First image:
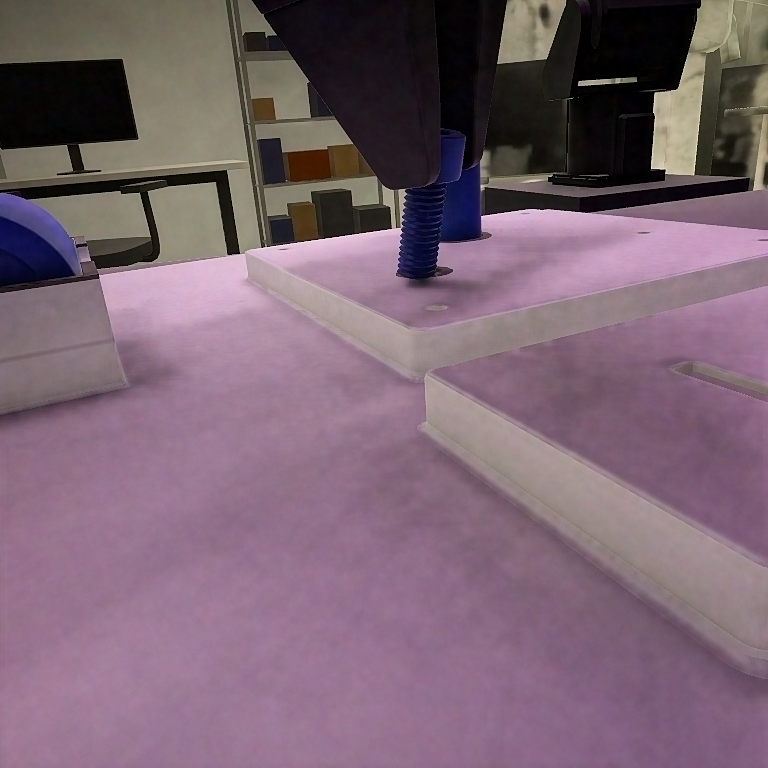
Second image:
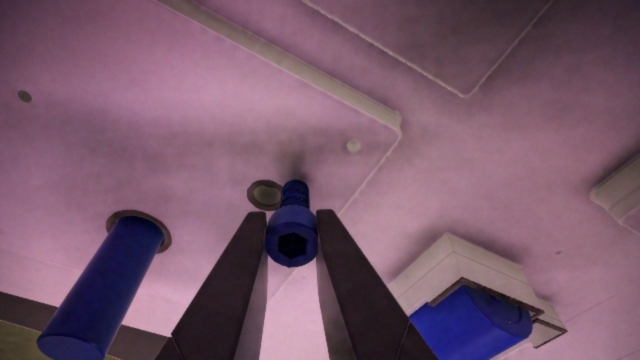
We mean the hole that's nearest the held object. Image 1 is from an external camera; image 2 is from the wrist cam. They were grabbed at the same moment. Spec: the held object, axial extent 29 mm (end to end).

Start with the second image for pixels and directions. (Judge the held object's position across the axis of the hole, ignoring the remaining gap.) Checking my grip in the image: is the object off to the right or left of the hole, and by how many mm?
Right, 8.3 mm
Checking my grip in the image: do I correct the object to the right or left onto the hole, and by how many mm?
Left, 8.3 mm
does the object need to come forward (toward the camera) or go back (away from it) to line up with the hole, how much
back, 5.4 mm
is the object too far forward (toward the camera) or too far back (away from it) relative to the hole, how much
too far forward, 5.4 mm
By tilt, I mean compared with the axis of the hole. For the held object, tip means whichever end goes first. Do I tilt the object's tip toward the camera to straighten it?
Yes.
